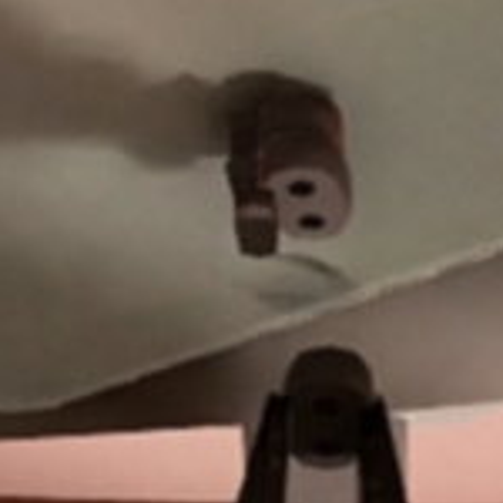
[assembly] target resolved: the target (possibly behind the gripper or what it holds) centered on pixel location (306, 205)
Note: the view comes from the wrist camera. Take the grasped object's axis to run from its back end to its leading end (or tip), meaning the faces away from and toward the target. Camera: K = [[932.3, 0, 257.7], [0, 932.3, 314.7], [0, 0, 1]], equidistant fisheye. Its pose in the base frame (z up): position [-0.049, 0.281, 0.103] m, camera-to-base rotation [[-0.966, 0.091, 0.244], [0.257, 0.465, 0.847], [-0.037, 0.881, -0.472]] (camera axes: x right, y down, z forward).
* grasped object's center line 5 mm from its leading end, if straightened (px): [327, 423]
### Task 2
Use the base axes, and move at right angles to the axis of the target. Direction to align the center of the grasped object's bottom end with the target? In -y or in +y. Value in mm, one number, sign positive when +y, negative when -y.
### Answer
-13
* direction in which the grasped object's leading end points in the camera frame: [0.07, -0.67, 0.74]
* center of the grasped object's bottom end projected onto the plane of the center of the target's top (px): [328, 248]
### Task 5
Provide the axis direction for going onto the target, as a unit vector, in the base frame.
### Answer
[0.00, 0.00, -1.00]
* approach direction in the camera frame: [0.04, -0.88, 0.47]
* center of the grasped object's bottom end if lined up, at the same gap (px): [304, 356]
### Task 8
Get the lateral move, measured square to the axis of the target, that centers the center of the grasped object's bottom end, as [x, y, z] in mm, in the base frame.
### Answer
[0.8, -12.6, 0.0]
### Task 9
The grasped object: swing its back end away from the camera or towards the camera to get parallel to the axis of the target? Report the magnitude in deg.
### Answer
20° away
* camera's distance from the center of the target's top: 14.1 cm
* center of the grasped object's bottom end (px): [327, 392]
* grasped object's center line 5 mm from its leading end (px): [327, 417]
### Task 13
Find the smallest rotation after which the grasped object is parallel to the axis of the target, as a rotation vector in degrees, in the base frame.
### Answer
[-20, 3, 0]
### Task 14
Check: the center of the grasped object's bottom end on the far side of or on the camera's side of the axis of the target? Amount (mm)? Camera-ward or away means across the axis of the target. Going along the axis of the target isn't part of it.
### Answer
12 mm to the far side
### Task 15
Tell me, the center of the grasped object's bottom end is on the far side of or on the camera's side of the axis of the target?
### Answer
far side
